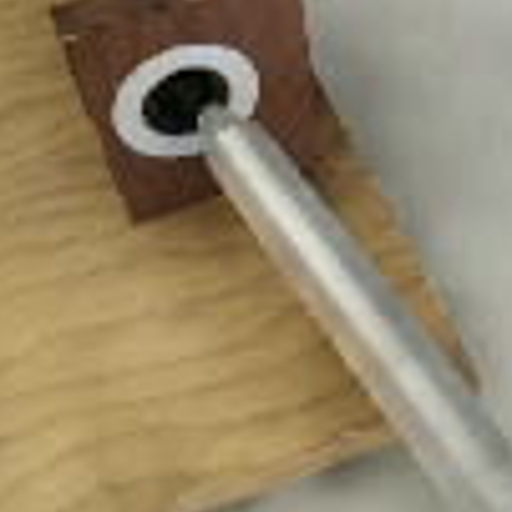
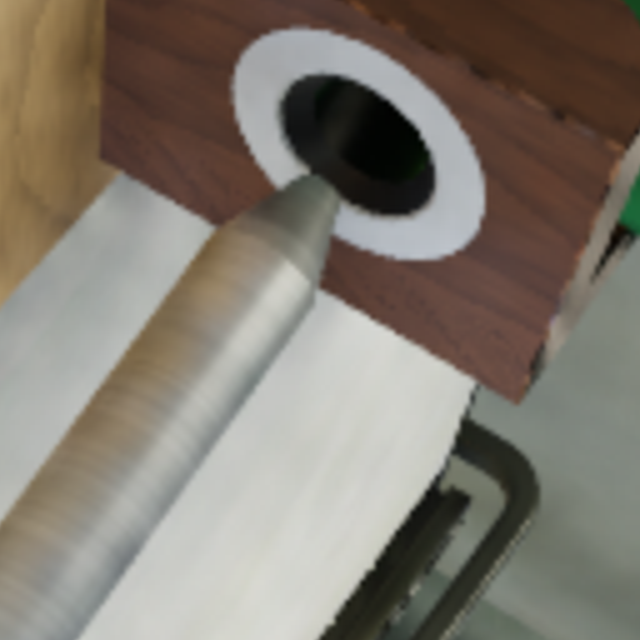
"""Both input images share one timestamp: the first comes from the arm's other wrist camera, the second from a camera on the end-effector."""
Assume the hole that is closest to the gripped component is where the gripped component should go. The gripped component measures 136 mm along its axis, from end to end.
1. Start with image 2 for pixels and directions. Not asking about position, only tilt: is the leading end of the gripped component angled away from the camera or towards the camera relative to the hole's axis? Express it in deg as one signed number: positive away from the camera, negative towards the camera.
-9
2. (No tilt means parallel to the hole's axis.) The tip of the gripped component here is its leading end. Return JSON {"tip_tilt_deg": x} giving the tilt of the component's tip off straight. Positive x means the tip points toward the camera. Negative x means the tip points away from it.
{"tip_tilt_deg": 9}
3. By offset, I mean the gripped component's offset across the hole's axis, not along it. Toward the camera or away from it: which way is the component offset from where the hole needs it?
Away
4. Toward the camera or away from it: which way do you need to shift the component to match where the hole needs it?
Toward
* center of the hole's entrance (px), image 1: x=186, y=102
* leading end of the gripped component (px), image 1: x=210, y=114
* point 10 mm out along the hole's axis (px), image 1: x=206, y=151
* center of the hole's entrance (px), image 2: x=357, y=146
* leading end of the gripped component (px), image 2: x=321, y=188
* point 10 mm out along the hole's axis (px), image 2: x=280, y=238
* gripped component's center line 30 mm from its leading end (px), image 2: x=85, y=517
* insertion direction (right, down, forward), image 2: [0.58, -0.71, 0.40]
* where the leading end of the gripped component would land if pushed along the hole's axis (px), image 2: x=342, y=162
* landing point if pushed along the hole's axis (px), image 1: x=204, y=100
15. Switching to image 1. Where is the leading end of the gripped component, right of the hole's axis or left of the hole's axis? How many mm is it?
right, 2.5 mm
